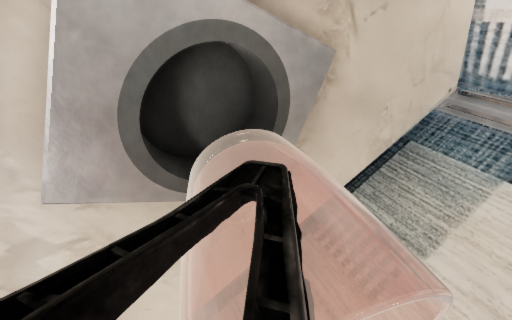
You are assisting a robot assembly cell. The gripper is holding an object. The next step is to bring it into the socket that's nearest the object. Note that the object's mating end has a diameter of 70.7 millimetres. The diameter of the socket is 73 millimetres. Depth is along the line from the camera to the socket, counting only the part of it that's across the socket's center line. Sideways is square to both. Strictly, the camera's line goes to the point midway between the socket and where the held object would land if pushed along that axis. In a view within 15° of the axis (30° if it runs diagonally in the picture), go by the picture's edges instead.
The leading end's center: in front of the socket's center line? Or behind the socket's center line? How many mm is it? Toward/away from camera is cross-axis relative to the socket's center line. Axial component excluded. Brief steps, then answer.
Leading end at x=244, y=174, socket at x=217, y=120
Gap along the axis ≈ 8.7 mm
Pushed straight in, it lands at x=237, y=166
Its miss has a component of 46.9 px away from the viewer
Scale that way ≈ 1.47 px/mm
Offset = 46.9 / 1.47 = 31.9 mm
So: Behind, 31.9 mm
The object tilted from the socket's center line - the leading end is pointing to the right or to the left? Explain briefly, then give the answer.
Leading end at x=244, y=174
10 mm back along its center line: x=249, y=186
If it were straight, that would be at x=252, y=184
The difference has a component of 4.1 px to the left
At about 1.86 px/mm, that's 4.1 / 1.86 = 2.2 mm
Its tail end leans asin(2.2 / 10) = 13° that way, so its leading end points to the right
So: Right
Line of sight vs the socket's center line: 31°
